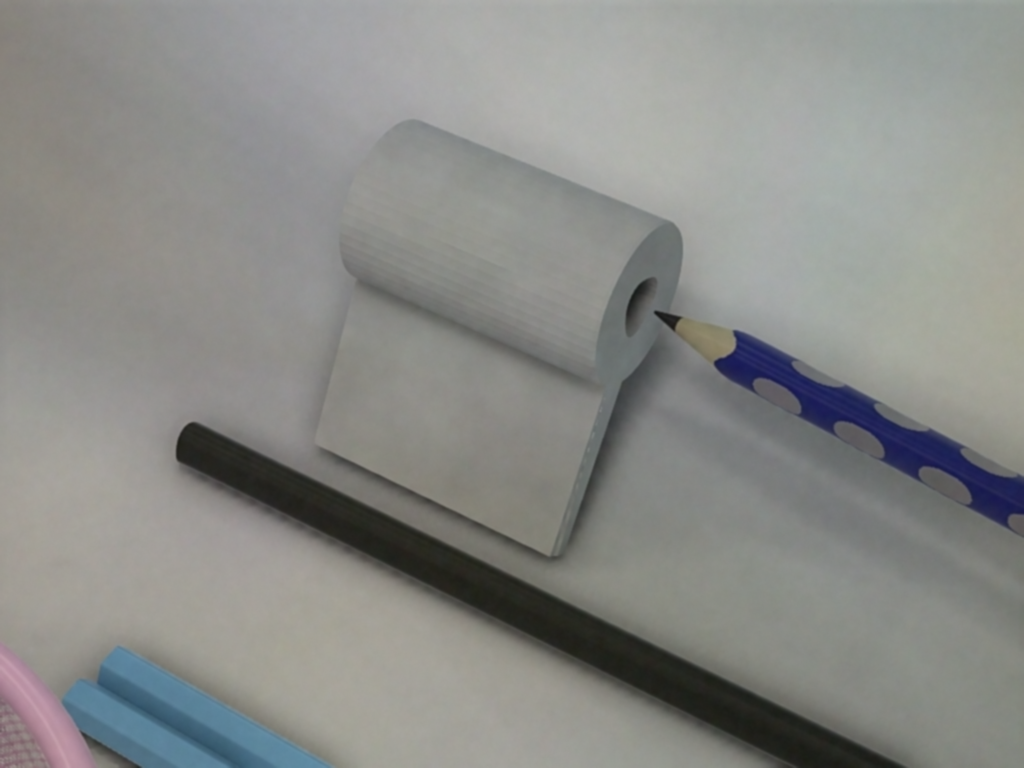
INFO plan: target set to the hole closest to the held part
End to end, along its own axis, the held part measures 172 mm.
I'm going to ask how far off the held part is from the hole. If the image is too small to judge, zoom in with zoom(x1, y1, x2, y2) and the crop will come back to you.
zoom(550, 200, 850, 500)
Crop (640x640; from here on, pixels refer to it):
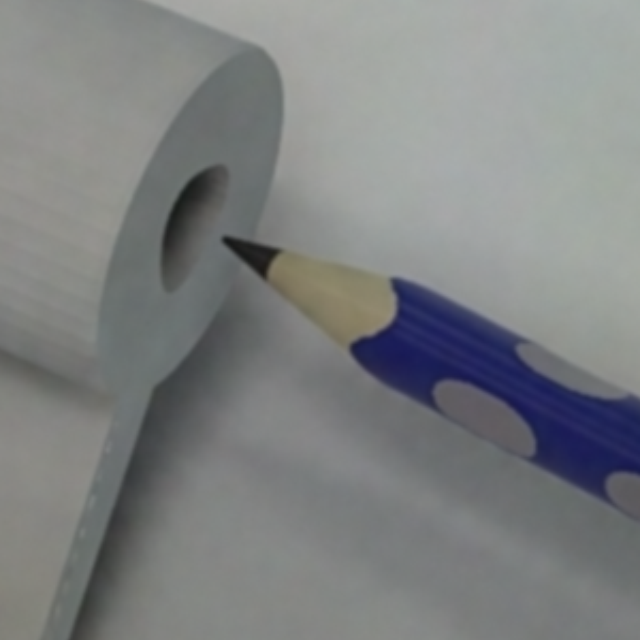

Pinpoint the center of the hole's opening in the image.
(192, 224)

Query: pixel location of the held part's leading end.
(223, 238)

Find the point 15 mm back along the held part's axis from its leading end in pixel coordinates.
(399, 331)

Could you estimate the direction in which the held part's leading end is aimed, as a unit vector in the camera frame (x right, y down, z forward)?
[-0.75, -0.43, 0.50]

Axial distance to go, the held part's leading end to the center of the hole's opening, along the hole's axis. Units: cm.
0.26 cm

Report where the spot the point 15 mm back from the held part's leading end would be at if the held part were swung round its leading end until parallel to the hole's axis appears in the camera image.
(417, 320)

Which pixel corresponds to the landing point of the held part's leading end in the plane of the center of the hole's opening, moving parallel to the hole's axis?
(189, 224)

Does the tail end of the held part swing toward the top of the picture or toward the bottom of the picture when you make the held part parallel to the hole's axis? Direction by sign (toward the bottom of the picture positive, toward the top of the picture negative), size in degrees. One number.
-4

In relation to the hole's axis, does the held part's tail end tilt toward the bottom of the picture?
Yes

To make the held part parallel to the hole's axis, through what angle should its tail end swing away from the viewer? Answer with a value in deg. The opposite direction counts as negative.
8
